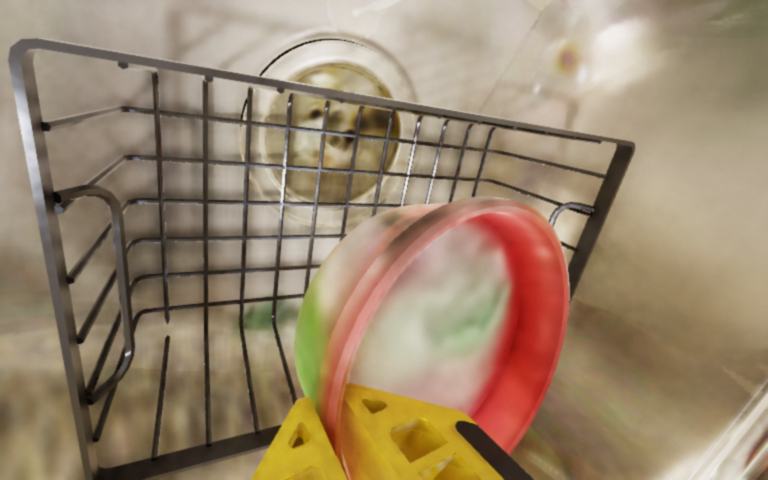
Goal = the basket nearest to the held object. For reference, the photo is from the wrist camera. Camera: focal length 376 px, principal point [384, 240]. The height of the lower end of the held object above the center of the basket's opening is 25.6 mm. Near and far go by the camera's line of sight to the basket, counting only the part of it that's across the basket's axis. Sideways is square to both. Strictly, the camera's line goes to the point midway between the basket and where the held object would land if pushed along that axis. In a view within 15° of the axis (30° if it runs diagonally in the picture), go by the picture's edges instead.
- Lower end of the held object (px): [403, 318]
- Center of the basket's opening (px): [400, 280]
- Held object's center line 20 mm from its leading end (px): [435, 338]
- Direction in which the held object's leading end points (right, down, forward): [-0.57, -0.22, 0.79]
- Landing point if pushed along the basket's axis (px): [378, 288]
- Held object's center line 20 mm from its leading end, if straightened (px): [428, 348]

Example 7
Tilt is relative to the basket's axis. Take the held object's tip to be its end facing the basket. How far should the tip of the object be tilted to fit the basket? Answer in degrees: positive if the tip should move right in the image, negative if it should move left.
+13°

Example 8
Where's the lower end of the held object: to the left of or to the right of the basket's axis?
Left

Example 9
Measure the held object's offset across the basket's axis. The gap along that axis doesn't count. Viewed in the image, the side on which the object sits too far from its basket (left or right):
Left

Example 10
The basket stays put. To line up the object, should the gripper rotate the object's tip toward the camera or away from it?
Rotate the tip 3° toward the camera.

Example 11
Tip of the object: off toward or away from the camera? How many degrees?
Away, 3°
